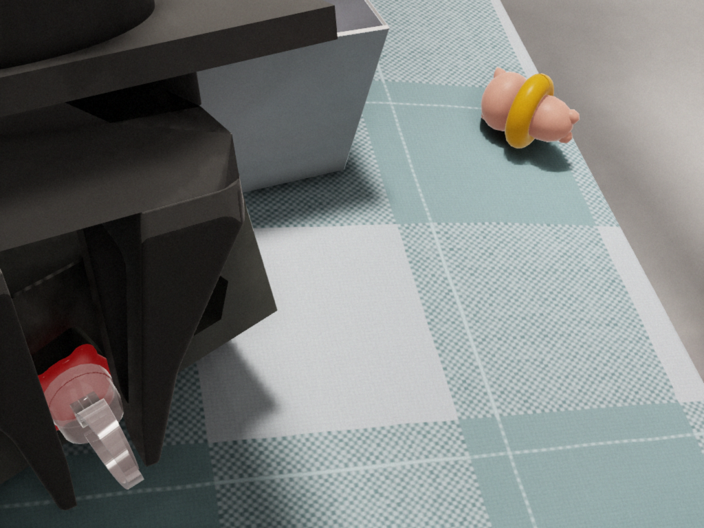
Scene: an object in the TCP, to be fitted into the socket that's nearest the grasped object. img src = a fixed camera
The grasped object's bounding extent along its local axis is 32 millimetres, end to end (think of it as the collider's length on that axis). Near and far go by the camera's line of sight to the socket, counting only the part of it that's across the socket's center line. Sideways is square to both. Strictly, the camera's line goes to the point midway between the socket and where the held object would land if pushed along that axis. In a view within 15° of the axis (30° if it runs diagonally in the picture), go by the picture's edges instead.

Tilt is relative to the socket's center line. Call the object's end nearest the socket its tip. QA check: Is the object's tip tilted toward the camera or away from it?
The tip is tilted 13° toward the camera.

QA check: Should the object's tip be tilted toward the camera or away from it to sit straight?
The tip should be tilted 13° away from the camera.

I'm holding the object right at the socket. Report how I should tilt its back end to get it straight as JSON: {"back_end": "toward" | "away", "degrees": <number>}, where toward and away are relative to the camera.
{"back_end": "toward", "degrees": 13}

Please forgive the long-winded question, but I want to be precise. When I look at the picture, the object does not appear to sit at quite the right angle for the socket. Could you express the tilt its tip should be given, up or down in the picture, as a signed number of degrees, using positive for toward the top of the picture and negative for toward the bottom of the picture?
-8°
